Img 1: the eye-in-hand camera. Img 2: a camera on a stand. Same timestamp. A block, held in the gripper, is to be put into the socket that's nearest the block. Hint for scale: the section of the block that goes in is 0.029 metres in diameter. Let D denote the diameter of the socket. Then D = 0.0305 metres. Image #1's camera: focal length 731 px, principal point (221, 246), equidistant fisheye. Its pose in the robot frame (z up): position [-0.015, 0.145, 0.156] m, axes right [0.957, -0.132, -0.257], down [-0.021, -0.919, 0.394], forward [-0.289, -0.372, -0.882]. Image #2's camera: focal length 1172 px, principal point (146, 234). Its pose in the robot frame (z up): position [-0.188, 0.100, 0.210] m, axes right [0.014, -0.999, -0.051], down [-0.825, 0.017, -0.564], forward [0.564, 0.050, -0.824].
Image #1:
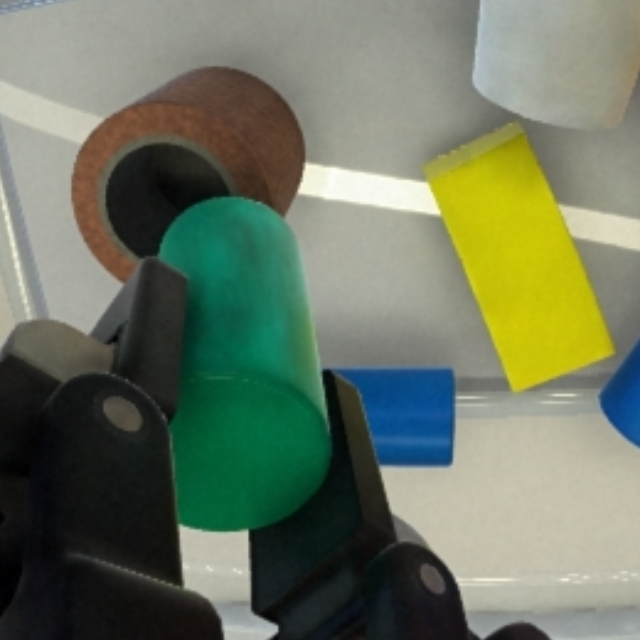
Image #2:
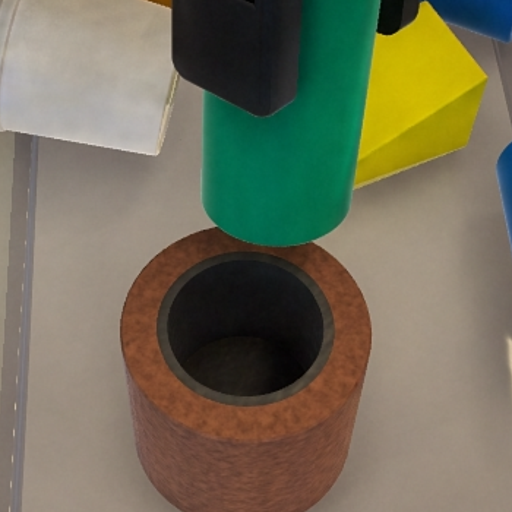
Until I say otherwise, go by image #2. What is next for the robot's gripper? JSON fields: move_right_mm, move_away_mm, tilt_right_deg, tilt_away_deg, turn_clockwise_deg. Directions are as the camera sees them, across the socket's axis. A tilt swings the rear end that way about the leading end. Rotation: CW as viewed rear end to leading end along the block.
{"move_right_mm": -4.6, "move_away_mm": -18.7, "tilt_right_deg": 0, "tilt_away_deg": -14, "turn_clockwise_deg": 0}
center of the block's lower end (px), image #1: (230, 262)
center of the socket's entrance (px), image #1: (167, 208)
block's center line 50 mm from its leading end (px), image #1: (229, 413)
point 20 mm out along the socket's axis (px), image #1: (135, 242)
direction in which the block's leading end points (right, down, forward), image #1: [0.01, -0.40, 0.91]
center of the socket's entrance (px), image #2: (244, 325)
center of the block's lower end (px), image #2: (275, 199)
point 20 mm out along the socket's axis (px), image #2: (247, 270)
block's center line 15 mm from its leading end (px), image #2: (280, 136)
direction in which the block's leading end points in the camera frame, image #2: [0.02, 0.75, 0.66]
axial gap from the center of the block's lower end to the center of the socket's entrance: 16.6 mm
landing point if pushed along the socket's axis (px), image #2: (272, 247)
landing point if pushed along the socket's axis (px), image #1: (249, 231)
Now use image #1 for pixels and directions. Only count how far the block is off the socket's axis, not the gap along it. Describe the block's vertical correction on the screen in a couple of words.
Move it up
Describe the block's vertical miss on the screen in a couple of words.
Too far down
